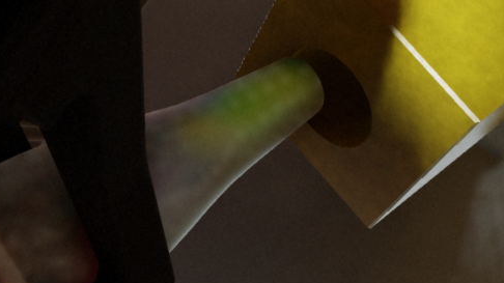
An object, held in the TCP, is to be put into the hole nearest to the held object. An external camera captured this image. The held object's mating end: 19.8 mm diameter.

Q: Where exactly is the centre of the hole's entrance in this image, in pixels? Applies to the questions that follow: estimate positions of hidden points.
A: (328, 98)
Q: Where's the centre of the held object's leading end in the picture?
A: (301, 84)
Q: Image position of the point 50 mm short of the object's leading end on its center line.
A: (89, 215)
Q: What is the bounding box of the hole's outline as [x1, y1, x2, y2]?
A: [287, 47, 371, 147]
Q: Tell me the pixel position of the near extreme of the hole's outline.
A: (357, 79)
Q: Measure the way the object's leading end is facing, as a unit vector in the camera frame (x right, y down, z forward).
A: [0.73, -0.49, 0.48]
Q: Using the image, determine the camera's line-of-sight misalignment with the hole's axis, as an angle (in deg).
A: 55°
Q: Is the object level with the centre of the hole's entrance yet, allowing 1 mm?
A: Yes
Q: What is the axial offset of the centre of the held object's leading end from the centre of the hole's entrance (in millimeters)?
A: 0.5 mm
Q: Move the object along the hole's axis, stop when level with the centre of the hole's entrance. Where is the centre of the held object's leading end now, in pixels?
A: (303, 83)
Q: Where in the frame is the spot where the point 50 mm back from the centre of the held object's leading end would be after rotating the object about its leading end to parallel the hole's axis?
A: (92, 228)
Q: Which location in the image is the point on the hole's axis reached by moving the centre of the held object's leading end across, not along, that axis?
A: (326, 99)
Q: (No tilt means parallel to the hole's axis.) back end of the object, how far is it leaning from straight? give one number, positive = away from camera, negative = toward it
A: -2°
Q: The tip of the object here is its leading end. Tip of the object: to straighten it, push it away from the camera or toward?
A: Toward
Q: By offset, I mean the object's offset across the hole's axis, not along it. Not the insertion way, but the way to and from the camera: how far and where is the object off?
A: 4.0 mm too far from the camera
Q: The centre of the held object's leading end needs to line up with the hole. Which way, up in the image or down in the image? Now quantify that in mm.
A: Down, 4.9 mm
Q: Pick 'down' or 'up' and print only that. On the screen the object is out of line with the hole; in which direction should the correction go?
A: down
